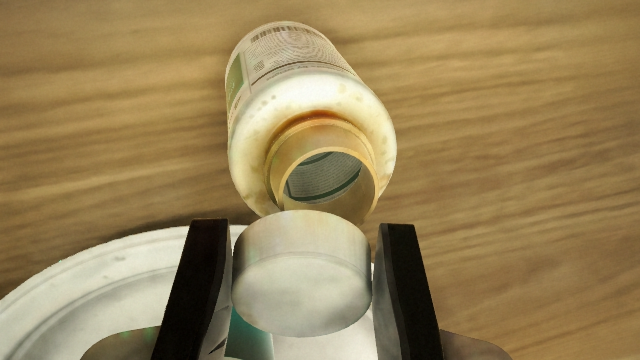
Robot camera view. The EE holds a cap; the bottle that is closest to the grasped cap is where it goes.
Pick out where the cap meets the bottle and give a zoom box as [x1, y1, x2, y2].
[180, 100, 440, 360]
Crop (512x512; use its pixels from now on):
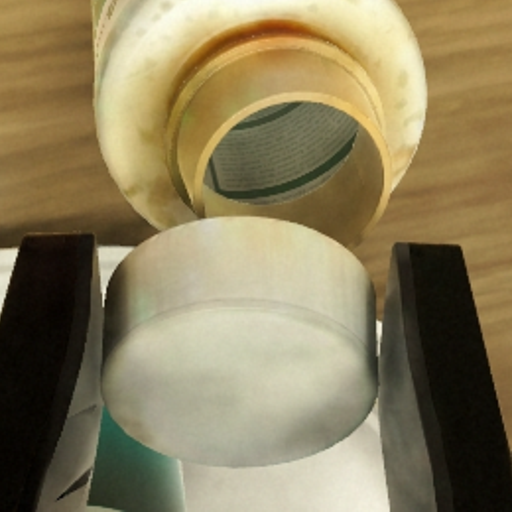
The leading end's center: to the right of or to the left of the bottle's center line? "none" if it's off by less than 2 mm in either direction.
Left
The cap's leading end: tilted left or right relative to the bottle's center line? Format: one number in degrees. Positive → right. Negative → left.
+12
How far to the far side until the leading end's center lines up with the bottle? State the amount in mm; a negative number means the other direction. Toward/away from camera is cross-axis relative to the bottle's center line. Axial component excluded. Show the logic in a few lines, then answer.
Leading end at (240, 305), bottle at (294, 186)
Gap along the axis ≈ 10.1 mm
Pushed straight on, it lands at (229, 256)
Its miss has a component of 47.1 px to the far side
Scale that way ≈ 7.91 px/mm
Offset = 47.1 / 7.91 = 6.0 mm
=> -6.0
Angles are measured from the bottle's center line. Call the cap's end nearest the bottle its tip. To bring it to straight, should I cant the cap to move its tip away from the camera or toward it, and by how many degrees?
Tip away from the camera, 15°
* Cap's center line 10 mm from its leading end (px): (240, 384)
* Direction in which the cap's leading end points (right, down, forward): [-0.02, -0.68, 0.74]
